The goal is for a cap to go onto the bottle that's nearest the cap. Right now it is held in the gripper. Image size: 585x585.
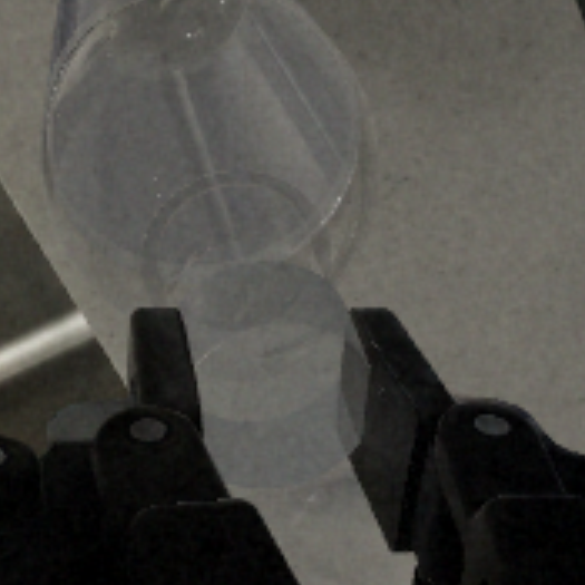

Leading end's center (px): [258, 344]
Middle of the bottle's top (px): [237, 264]
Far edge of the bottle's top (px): [259, 346]
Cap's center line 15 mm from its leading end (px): [272, 401]
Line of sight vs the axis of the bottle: 26.2°
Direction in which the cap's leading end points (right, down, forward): [-0.01, -0.49, 0.87]
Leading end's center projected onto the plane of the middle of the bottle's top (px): [242, 282]
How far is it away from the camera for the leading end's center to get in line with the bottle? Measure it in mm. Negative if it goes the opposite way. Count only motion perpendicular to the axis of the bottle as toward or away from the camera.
-3.5
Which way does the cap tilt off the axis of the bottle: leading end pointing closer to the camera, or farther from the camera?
Closer
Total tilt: 3.6°
